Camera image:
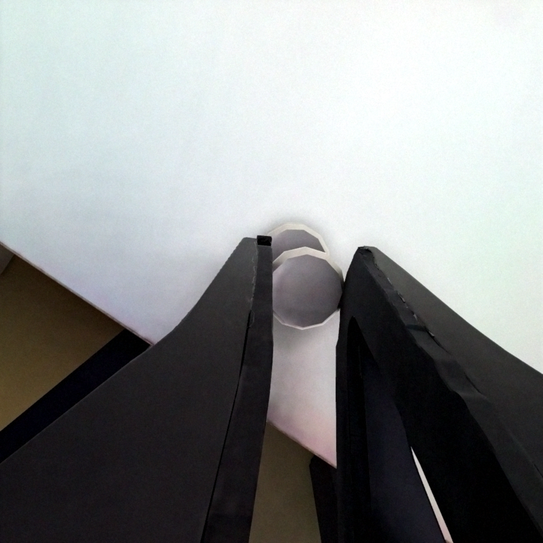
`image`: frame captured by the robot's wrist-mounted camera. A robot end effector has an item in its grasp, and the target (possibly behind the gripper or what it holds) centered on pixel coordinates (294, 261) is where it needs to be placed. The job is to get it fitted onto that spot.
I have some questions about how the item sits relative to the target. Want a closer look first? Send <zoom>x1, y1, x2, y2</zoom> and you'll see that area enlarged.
<zoom>200, 160, 390, 350</zoom>
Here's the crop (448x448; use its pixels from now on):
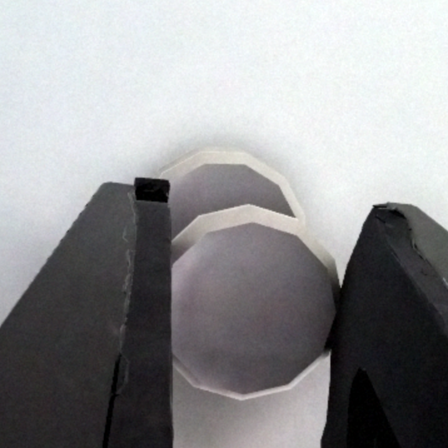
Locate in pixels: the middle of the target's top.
(222, 238)
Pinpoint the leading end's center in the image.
(242, 297)
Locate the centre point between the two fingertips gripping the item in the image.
(252, 254)
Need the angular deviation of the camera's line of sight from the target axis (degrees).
8 deg
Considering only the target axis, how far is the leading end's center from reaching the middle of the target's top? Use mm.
Hard to tell from nearly end-on: probably 5 to 16 mm. A side view would settle it.
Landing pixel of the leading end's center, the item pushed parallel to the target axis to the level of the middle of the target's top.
(235, 280)
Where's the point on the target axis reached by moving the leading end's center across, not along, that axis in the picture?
(229, 251)
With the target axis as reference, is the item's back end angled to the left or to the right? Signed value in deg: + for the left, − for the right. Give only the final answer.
-1
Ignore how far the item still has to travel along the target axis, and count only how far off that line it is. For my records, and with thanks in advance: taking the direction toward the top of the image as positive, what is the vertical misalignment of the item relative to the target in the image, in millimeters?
-4.0 mm
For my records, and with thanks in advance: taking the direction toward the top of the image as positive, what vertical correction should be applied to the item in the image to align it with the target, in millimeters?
+4.0 mm
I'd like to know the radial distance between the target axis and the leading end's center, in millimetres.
4.2 mm
